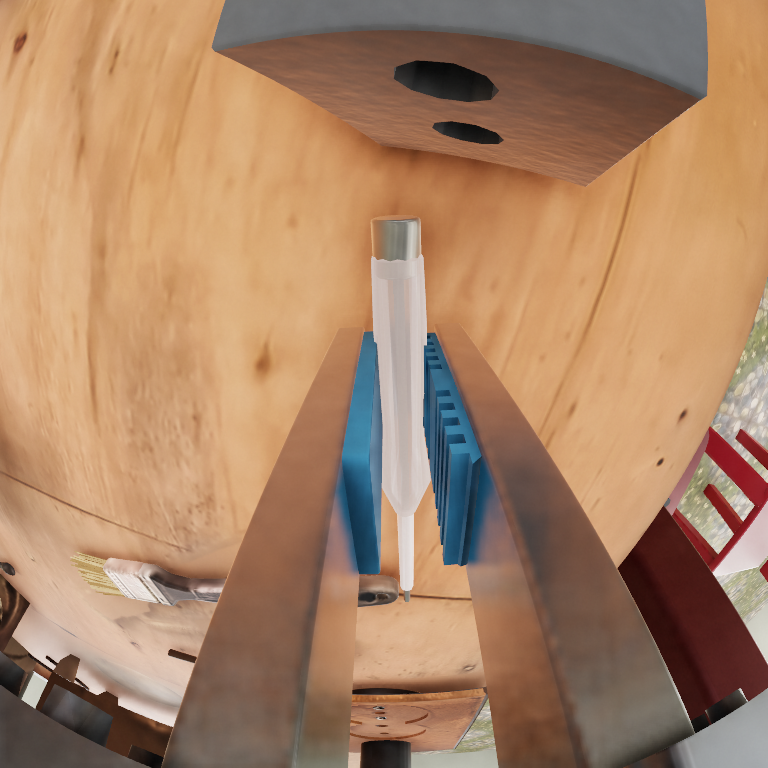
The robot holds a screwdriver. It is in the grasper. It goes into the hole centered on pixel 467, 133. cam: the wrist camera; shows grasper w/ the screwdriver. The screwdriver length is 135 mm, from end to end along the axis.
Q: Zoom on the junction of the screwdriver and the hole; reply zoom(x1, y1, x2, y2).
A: zoom(280, 30, 630, 380)
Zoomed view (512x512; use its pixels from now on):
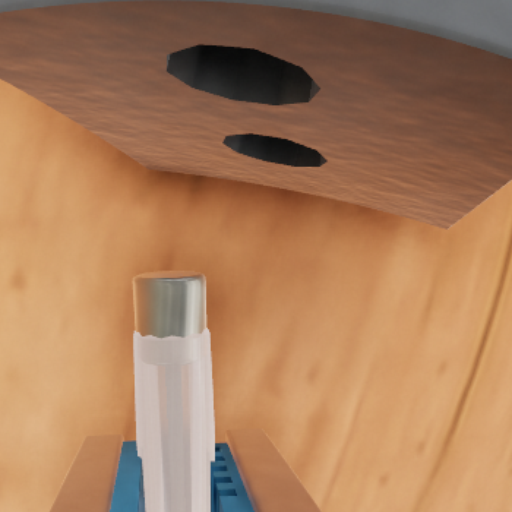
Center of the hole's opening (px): (274, 151)
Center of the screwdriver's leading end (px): (168, 274)
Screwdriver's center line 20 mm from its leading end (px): (175, 422)
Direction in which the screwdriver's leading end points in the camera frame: [-0.05, -0.85, -0.52]
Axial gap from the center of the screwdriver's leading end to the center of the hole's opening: 18.5 mm
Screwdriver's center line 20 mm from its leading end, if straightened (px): (141, 426)
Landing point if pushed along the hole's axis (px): (195, 133)
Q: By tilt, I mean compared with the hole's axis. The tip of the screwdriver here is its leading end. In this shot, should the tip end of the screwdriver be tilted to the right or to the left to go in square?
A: It should be tilted to the right.
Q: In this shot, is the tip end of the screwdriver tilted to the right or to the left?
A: It's tilted to the left.
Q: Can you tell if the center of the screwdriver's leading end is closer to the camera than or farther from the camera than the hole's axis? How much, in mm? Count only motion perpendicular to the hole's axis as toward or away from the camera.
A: 1.1 mm closer
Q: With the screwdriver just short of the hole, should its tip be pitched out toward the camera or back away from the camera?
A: Back away from the camera
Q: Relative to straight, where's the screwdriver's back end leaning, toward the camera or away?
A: It's leaning away from the camera.
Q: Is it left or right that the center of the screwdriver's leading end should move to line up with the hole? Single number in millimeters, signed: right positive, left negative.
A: 9.9
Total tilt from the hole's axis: 15 degrees
